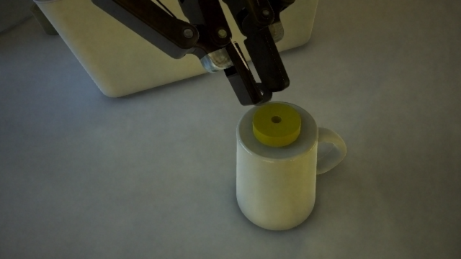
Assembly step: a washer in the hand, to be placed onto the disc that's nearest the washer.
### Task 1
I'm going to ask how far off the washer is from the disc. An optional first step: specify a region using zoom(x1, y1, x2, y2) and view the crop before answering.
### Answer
zoom(200, 60, 340, 200)
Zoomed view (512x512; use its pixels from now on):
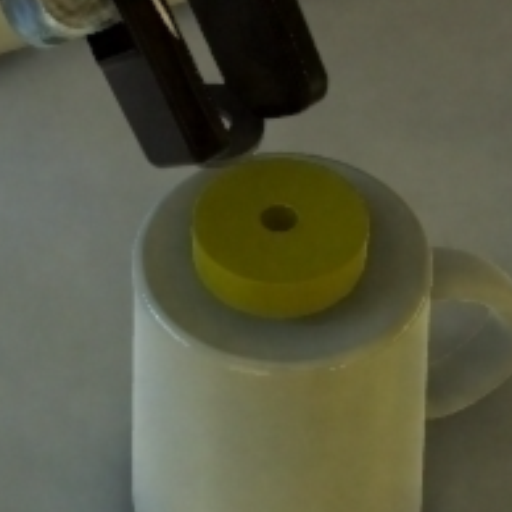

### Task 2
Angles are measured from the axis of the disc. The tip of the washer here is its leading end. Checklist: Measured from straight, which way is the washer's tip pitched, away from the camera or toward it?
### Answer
The tip is pitched 6° away from the camera.

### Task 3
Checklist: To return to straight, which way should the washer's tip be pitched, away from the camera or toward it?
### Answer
The tip should be pitched 6° toward the camera.
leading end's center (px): (211, 128)
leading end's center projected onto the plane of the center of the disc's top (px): (216, 238)
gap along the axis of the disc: 30.2 mm
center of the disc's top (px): (279, 217)

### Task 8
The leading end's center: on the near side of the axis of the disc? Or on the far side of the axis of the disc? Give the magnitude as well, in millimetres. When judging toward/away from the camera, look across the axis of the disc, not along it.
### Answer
near side, 5.5 mm
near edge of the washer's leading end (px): (210, 168)

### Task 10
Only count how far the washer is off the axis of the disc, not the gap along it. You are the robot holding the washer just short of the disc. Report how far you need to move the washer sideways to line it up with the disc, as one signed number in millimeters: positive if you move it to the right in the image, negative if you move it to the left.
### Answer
+12.8 mm

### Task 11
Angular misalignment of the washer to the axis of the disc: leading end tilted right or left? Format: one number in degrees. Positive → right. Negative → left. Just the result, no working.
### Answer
-4

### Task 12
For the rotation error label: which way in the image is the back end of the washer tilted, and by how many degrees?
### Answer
Right, 4°
